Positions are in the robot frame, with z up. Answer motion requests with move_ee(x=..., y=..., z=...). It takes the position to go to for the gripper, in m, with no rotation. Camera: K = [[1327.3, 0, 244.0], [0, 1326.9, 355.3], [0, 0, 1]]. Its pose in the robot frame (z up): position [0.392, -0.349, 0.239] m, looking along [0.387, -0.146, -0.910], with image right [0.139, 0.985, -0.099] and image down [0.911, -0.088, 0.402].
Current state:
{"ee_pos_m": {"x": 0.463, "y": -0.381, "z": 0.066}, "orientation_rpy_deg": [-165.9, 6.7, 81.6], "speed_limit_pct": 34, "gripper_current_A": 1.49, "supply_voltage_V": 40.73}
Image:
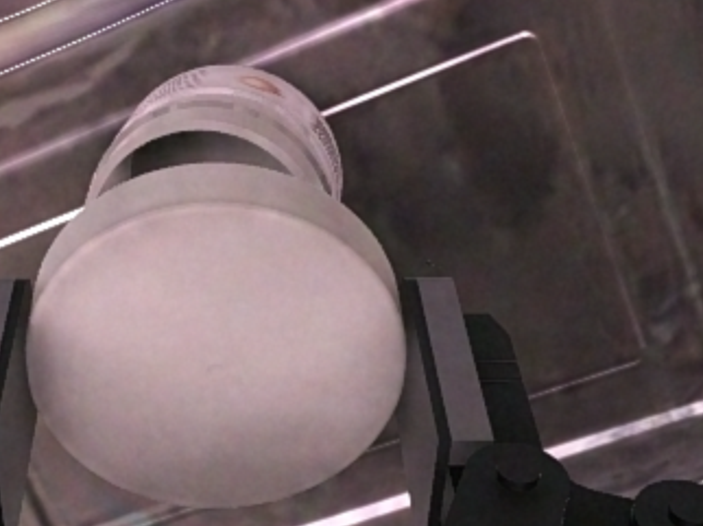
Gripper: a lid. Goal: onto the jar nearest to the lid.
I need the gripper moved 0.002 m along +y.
move_ee(x=0.463, y=-0.379, z=0.066)
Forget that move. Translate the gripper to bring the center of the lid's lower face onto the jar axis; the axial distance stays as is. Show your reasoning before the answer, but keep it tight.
Now at {"x": 0.463, "y": -0.381, "z": 0.066}
Move by {"x": 0.005, "y": -0.010, "z": 0.000}
x: 0.463 + 0.005 = 0.468
y: -0.381 - 0.010 = -0.391
z: 0.066 + 0.000 = 0.066
So: move_ee(x=0.468, y=-0.391, z=0.066)
